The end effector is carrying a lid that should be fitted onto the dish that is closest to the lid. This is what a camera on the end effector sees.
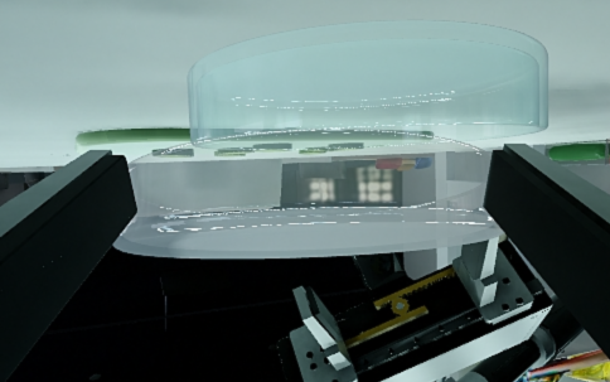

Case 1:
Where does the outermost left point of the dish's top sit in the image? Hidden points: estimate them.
[199, 148]
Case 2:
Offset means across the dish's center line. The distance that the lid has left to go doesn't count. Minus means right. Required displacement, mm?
-16.0 mm
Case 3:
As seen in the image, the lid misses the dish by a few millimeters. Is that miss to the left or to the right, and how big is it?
To the left, 16.0 mm
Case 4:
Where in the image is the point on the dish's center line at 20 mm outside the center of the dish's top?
[364, 208]
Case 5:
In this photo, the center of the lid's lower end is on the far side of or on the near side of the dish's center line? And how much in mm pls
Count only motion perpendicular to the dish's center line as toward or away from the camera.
Can't tell exactly from this view: somewhere between 5.0 mm to the near side and 14.0 mm to the far side. I'd look again from closer, or from another side.
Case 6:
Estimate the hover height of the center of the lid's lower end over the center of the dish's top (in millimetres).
13.9 mm
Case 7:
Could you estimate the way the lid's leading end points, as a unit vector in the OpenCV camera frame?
[-0.04, -0.98, 0.19]
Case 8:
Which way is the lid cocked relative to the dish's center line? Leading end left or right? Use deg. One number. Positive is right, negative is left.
-1
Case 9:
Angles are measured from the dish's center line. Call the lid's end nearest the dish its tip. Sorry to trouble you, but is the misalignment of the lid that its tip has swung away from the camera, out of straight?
Yes
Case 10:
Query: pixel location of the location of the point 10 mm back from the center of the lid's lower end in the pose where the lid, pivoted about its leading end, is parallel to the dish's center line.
[312, 223]
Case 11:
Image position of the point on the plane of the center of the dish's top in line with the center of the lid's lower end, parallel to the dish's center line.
[308, 143]
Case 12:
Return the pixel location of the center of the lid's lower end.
[310, 190]
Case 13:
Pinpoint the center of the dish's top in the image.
[362, 141]
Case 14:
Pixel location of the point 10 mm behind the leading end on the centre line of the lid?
[311, 223]
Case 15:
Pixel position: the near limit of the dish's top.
[379, 126]
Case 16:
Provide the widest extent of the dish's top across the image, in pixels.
356 px
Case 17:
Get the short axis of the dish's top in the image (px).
21 px
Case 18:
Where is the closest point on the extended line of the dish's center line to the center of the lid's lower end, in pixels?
[364, 187]
